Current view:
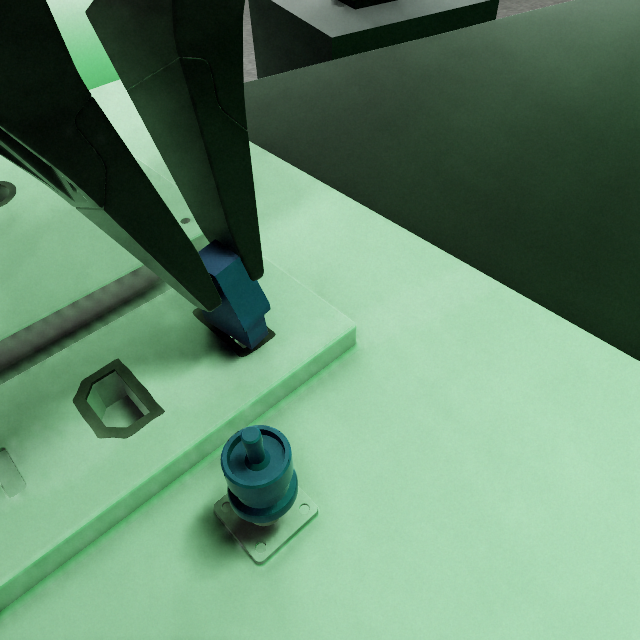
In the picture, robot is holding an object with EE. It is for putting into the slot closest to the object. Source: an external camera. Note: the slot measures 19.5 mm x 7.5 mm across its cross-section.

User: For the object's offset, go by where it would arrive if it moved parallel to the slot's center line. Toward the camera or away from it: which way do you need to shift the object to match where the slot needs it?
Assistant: Away
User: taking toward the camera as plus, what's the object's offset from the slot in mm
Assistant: +3 mm
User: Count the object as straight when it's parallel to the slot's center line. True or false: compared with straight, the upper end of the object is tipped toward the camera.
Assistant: True
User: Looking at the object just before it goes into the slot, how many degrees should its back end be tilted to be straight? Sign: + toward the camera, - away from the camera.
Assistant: -2°
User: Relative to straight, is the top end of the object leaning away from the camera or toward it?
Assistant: It leans 2 degrees toward the camera.
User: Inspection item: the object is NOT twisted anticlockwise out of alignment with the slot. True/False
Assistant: False
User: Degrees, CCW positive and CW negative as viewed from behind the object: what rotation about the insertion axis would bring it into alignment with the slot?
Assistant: -8°
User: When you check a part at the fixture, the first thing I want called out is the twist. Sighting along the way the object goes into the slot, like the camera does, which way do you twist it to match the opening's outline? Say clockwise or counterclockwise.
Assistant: clockwise
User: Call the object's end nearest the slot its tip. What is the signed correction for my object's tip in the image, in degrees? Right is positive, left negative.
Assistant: -3°
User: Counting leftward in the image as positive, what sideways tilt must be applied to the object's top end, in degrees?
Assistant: -3°
